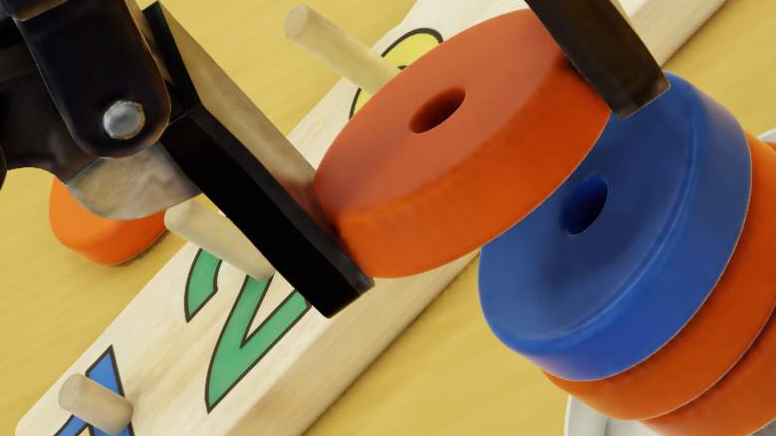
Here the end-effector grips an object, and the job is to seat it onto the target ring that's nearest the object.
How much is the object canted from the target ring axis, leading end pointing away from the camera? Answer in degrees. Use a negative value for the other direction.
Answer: -8

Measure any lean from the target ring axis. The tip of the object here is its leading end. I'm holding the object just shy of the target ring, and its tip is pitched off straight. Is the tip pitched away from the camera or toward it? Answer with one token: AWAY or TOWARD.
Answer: TOWARD

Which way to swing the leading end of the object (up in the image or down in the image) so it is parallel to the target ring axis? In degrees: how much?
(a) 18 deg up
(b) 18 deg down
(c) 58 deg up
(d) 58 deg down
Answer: a

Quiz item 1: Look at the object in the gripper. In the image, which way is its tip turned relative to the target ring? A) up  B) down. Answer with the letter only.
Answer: B

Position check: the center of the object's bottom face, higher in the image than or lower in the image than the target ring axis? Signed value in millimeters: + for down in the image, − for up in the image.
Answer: 3

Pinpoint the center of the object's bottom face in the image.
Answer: [486, 173]

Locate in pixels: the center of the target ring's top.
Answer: [582, 204]

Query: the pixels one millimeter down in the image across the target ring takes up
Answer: 8.6

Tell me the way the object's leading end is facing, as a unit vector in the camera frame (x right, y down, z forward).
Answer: [0.57, 0.74, 0.35]

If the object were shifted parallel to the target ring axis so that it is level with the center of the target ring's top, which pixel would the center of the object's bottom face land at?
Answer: [571, 228]

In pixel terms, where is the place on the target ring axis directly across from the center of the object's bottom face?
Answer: [497, 150]

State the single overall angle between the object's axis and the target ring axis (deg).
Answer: 20 deg
